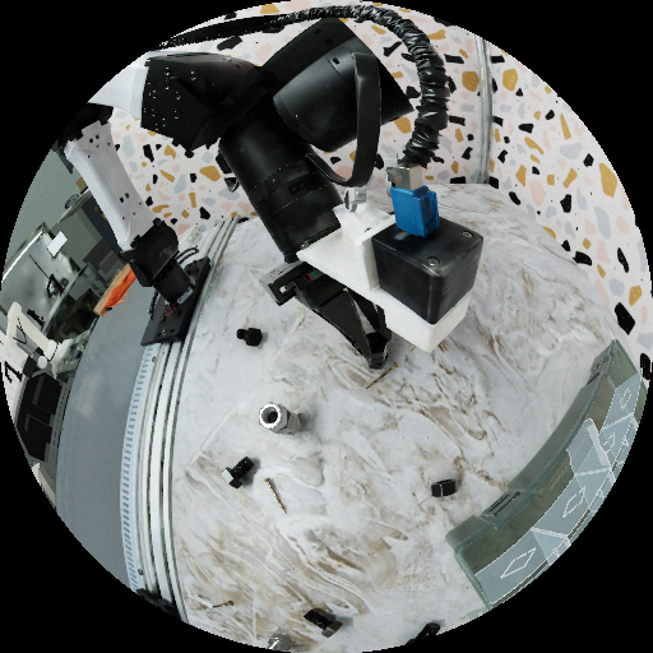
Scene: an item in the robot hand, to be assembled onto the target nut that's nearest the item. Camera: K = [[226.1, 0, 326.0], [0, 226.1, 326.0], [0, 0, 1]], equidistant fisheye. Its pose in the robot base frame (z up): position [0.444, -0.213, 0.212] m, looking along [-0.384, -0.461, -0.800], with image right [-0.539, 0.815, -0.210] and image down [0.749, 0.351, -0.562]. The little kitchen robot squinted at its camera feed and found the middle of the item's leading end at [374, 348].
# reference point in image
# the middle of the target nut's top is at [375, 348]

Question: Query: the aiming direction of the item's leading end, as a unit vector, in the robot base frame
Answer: [-0.04, -0.05, -1.00]
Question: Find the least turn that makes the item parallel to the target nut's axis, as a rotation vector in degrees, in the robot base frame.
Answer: [3, -2, 0]
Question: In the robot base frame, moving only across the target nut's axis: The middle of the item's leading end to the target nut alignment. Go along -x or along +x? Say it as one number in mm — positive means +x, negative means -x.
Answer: -1
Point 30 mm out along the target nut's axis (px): [373, 331]
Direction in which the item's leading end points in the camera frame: [0.19, 0.51, 0.84]
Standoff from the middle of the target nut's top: 2 mm
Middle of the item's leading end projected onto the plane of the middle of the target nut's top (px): [374, 349]
